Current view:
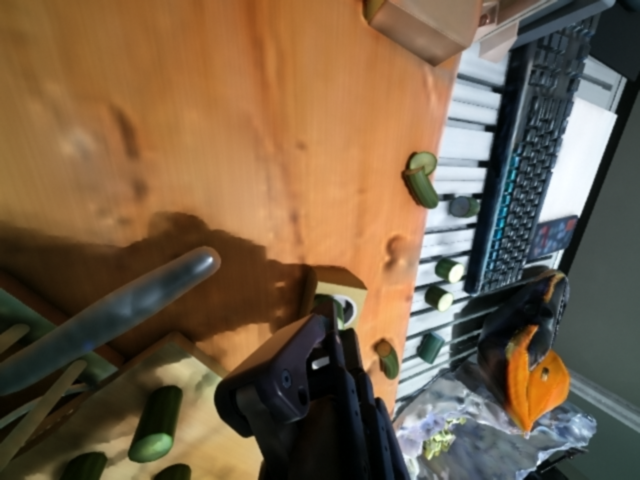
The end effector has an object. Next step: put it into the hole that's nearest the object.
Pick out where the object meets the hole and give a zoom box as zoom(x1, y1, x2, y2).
zoom(280, 270, 390, 380)
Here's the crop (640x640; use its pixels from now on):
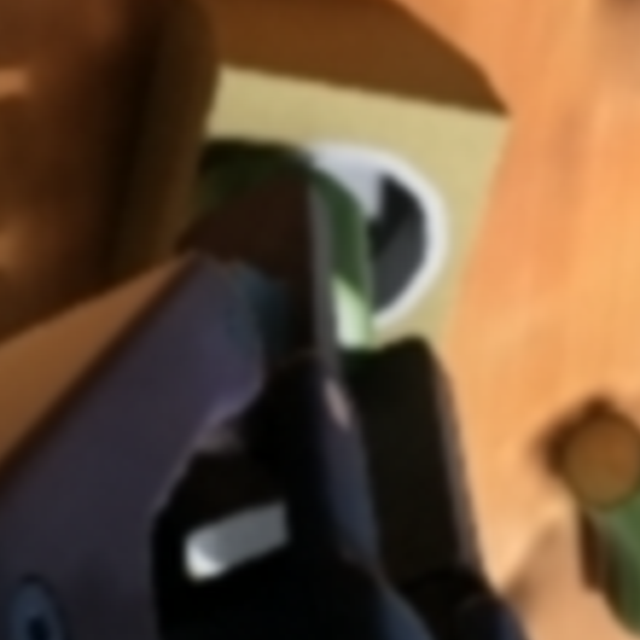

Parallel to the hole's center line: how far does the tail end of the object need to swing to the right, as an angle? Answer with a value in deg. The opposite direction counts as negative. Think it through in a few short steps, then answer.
Leading end at [271, 235]
10 mm back along its center line: [270, 276]
If it were straight, that would be at [279, 272]
The difference has a component of 10.0 px to the left
At about 6.47 px/mm, that's 10.0 / 6.47 = 1.5 mm
Its tail end leans asin(1.5 / 10) = 9° that way, so its leading end points to the right
Answer: 9

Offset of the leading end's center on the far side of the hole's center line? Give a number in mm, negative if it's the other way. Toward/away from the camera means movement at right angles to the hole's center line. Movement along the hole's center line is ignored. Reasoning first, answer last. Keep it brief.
Leading end at [271, 235], hole at [332, 245]
Gap along the axis ≈ 3.7 mm
Pushed straight in, it lands at [269, 222]
Its miss has a component of 37.9 px nearer to the camera
Scale that way ≈ 5.25 px/mm
Offset = 37.9 / 5.25 = 7.2 mm
Answer: -7.2
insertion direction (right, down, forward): [-0.08, -0.26, 0.96]
